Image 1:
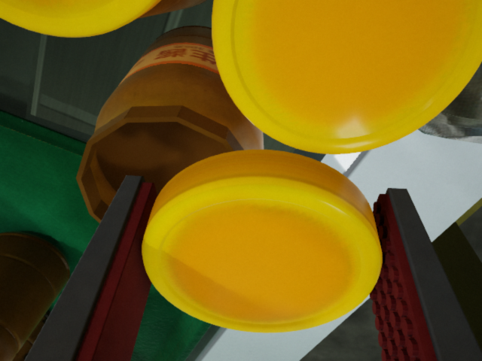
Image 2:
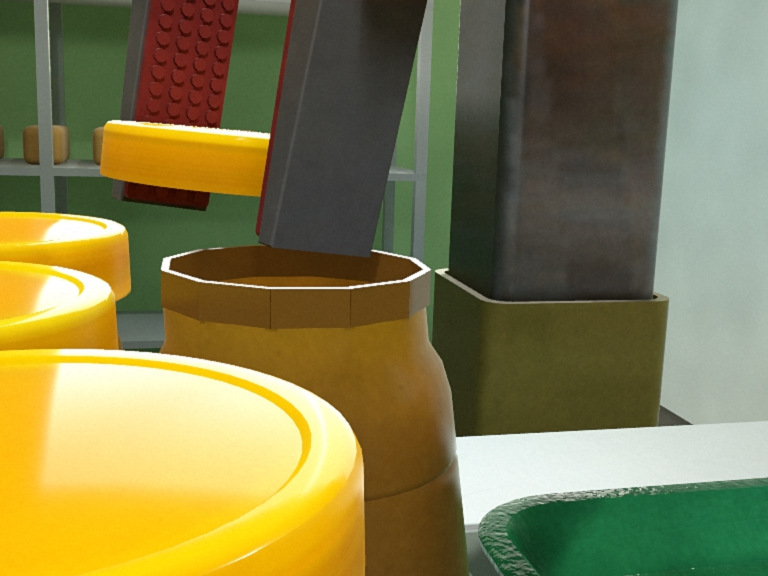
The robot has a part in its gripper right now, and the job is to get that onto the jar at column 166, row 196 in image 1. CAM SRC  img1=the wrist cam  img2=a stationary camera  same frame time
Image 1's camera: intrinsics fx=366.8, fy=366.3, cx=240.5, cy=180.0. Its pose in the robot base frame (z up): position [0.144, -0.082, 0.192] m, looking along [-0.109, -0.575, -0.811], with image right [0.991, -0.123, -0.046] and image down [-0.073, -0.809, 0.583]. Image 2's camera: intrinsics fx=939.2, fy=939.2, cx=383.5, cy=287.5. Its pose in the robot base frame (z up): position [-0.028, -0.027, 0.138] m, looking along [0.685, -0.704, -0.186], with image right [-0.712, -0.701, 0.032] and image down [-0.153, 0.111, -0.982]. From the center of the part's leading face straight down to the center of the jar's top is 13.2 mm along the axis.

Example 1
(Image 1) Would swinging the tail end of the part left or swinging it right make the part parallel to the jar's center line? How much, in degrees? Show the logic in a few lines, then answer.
Leading end at (260, 240)
10 mm back along its center line: (259, 271)
If it were straight, that would be at (260, 269)
The difference has a component of 0.5 px left
At about 4.04 px/mm, that's 0.5 / 4.04 = 0.1 mm
Its tail end leans asin(0.1 / 10) = 1° that way, so its leading end points right
Final answer: Right, 1 degree

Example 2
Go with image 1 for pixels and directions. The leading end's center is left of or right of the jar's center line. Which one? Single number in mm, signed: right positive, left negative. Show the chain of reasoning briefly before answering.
Leading end at (260, 240), jar at (166, 196)
Gap along the axis ≈ 13.2 mm
Pushed straight on, it lands at (260, 208)
Its miss has a component of 94.2 px right
Scale that way ≈ 3.4 px/mm
Offset = 94.2 / 3.4 = 27.7 mm
Final answer: 27.7

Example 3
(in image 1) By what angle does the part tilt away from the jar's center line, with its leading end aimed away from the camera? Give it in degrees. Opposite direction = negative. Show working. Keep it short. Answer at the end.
If it were straight, the part would be seen about 45° from end-on
It's seen about 49° from end-on
Its tail end leans 49 - 45 = 4° farther from the camera, so its leading end points closer to the camera
Final answer: -4
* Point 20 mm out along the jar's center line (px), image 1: (150, 245)
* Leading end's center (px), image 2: (241, 184)
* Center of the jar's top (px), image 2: (296, 263)
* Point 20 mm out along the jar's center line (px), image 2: (297, 160)
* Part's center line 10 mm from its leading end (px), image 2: (244, 137)
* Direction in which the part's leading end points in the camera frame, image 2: [-0.10, 0.98, 0.16]
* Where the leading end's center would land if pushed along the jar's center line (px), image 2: (241, 244)

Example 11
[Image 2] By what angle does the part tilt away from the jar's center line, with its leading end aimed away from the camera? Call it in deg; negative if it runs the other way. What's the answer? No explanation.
-1
